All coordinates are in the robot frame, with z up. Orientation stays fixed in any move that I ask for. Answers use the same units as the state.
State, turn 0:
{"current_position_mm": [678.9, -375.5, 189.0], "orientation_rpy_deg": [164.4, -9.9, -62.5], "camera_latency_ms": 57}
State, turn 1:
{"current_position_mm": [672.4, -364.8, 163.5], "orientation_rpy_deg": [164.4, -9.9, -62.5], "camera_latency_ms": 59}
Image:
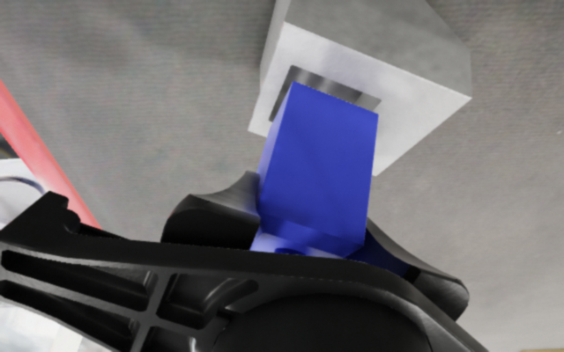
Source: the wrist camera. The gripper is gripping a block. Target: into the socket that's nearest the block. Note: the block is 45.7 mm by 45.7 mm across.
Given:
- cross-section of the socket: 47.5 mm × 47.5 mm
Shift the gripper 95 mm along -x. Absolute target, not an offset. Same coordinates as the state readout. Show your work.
Now at [672.4, -364.8, 163.5]
Move by [-95.0, 0.0, 0.0]
x: 672.4 - 95.0 = 577.4
y: -364.8 + 0.0 = -364.8
z: 163.5 + 0.0 = 163.5
Answer: [577.4, -364.8, 163.5]
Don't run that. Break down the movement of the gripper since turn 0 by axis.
[-6.5, 10.7, -25.5]
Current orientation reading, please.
[164.4, -9.9, -62.5]
